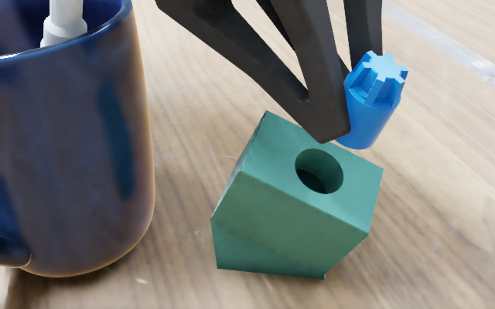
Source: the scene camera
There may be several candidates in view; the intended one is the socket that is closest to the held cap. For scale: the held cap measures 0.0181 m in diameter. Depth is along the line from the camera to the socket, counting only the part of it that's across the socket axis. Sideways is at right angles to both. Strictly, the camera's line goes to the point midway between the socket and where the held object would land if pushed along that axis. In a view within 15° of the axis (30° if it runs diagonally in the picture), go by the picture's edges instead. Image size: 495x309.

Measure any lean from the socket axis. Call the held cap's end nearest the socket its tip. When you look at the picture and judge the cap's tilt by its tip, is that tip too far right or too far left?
The tip is too far right.

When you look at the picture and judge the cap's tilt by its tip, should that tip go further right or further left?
The tip should go further left.

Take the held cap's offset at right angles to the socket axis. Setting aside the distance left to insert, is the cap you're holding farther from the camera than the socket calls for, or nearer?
Farther

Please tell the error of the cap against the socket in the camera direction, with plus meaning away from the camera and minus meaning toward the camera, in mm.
+0.7 mm

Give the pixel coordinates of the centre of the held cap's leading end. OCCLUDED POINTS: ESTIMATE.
(350, 129)

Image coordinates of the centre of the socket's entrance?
(319, 170)

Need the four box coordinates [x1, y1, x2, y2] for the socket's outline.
[294, 148, 343, 193]

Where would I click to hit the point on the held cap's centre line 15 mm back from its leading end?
(368, 98)

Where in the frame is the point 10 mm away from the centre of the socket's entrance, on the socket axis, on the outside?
(331, 156)

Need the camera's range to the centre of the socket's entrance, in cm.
21.8 cm

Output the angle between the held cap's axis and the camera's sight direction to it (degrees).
48

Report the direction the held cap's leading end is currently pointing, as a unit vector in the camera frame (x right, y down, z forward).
[-0.23, 0.63, 0.74]

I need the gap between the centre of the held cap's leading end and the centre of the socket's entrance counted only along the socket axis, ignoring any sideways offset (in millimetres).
25.2

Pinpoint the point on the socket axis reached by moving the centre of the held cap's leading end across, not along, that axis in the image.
(350, 131)

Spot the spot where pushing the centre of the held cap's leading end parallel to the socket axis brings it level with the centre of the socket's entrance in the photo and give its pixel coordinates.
(319, 169)

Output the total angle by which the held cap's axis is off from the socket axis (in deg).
7
